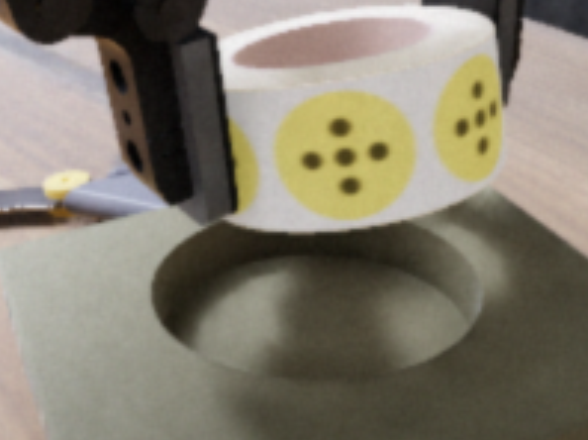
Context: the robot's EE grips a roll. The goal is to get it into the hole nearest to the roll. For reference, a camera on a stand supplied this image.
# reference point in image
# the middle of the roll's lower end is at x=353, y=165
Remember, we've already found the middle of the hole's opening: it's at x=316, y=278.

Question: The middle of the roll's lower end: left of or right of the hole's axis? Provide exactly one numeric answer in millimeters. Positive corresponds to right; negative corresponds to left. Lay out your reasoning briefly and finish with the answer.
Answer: Bottom at x=353, y=165, hole at x=316, y=278
Gap along the axis ≈ 18.0 mm
Pushed straight in, it lands at x=351, y=240
Its miss has a component of 33.9 px right
Scale that way ≈ 4.77 px/mm
Offset = 33.9 / 4.77 = 7.1 mm
=> +7.1
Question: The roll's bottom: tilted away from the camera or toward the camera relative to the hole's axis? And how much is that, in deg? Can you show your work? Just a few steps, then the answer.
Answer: Bottom at x=353, y=165
20 mm back along its center line: x=337, y=75
If it were straight, that would be at x=355, y=75
The difference has a component of 1.4 px away from the camera
At about 1.47 px/mm, that's 1.4 / 1.47 = 1.0 mm
Its rear end leans asin(1.0 / 20) = 3° that way, so its bottom points toward the camera
=> 3° toward
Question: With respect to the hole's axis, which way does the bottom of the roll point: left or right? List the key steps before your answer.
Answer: Bottom at x=353, y=165
20 mm back along its center line: x=337, y=75
If it were straight, that would be at x=355, y=75
The difference has a component of 18.0 px left
At about 5.11 px/mm, that's 18.0 / 5.11 = 3.5 mm
Its rear end leans asin(3.5 / 20) = 10° that way, so its bottom points right
=> Right
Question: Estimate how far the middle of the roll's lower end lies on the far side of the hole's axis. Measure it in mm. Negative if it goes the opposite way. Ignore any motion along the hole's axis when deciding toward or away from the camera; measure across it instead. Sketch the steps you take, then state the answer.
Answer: Bottom at x=353, y=165, hole at x=316, y=278
Gap along the axis ≈ 18.0 mm
Pushed straight in, it lands at x=351, y=240
Its miss has a component of 38.4 px away from the camera
Scale that way ≈ 2.35 px/mm
Offset = 38.4 / 2.35 = 16.3 mm
=> +16.3
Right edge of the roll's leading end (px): x=504, y=148
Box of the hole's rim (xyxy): [150, 205, 481, 380]
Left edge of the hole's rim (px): x=153, y=277
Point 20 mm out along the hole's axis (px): x=317, y=189
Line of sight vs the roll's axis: 69°
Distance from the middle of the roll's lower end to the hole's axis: 17.8 mm
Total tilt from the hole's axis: 11°
